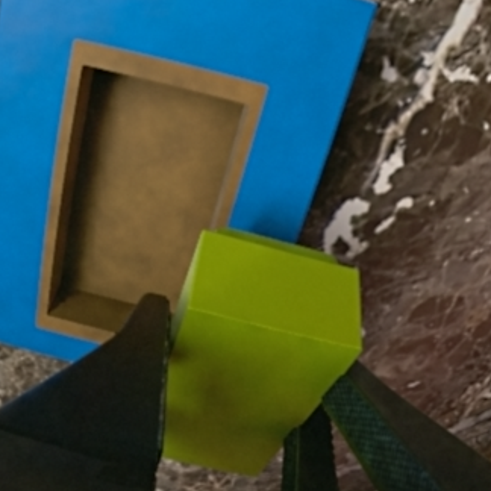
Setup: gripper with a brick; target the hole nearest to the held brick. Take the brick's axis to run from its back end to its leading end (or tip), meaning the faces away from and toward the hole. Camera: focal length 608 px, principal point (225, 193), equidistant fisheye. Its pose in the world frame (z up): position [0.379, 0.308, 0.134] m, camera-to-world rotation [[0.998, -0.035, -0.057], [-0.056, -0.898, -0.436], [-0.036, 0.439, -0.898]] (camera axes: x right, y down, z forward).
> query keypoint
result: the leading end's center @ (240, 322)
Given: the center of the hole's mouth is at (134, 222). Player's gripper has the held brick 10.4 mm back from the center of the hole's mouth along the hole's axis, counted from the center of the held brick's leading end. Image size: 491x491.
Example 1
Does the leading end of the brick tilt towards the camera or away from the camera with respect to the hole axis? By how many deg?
Towards, 16°

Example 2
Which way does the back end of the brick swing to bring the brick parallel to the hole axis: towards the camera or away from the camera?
Towards

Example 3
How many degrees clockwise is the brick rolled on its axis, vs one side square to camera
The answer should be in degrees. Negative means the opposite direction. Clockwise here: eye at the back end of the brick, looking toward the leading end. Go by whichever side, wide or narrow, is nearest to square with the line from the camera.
+12

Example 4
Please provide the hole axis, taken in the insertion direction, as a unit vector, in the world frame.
[0.00, 0.00, -1.00]

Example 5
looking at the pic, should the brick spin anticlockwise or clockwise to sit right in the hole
anticlockwise

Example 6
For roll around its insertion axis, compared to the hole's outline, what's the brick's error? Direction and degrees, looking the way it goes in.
Clockwise 2°

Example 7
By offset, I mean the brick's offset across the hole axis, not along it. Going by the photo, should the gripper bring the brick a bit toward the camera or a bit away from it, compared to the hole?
A bit toward the camera, 15.8 mm.

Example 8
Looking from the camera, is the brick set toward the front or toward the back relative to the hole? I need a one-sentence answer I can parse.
It is set toward the back.

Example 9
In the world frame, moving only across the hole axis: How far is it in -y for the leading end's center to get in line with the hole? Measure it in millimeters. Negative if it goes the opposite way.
-21.6

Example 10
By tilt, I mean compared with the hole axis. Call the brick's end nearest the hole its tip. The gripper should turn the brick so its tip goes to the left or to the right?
So the tip goes to the left.

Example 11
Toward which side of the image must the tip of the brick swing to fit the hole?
Left

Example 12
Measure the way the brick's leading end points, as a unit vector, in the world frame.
[0.09, 0.25, -0.96]

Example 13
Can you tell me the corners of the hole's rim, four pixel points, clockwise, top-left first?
(82, 64), (249, 104), (180, 348), (46, 315)

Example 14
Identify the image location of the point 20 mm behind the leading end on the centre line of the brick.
(231, 397)

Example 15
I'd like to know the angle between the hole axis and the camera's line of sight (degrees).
31°

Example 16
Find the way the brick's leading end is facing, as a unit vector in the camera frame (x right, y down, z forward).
[0.11, -0.65, 0.75]

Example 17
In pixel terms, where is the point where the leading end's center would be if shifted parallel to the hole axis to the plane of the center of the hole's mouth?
(241, 296)

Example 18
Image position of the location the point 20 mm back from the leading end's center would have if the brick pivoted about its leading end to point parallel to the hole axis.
(238, 382)
